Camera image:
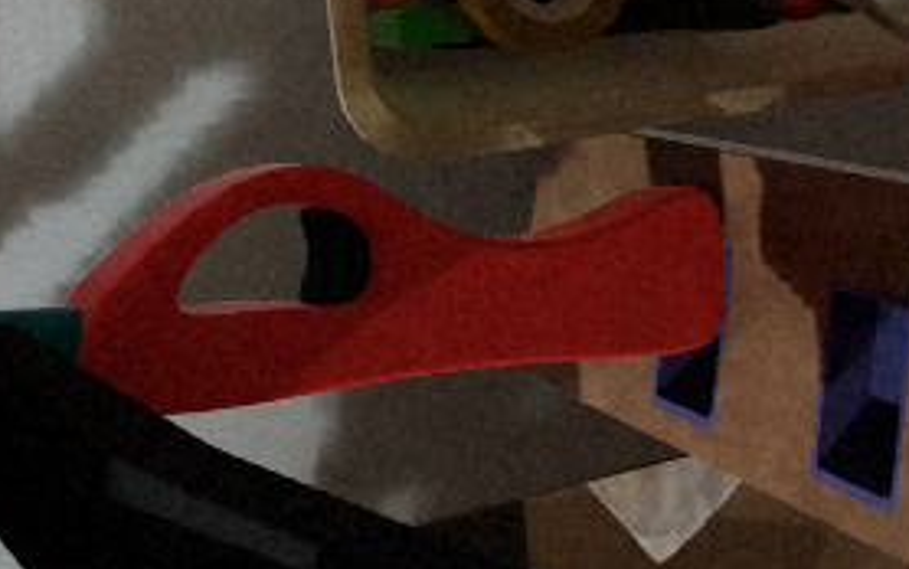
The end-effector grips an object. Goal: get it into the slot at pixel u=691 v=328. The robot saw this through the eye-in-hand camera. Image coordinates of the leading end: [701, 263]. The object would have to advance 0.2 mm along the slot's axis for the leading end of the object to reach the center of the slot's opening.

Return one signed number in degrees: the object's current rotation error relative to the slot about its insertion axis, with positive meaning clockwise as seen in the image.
-10

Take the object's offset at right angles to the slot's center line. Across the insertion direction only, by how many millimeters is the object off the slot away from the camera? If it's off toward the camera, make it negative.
-5.4 mm

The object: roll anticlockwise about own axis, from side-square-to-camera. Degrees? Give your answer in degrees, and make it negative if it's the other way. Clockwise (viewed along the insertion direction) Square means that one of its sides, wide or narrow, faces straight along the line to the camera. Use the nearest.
-6

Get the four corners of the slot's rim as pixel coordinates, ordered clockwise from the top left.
[674, 242], [729, 258], [710, 420], [655, 395]

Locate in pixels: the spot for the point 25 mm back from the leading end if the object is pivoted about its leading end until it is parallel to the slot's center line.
[631, 265]

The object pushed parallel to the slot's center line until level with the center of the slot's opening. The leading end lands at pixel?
[701, 263]
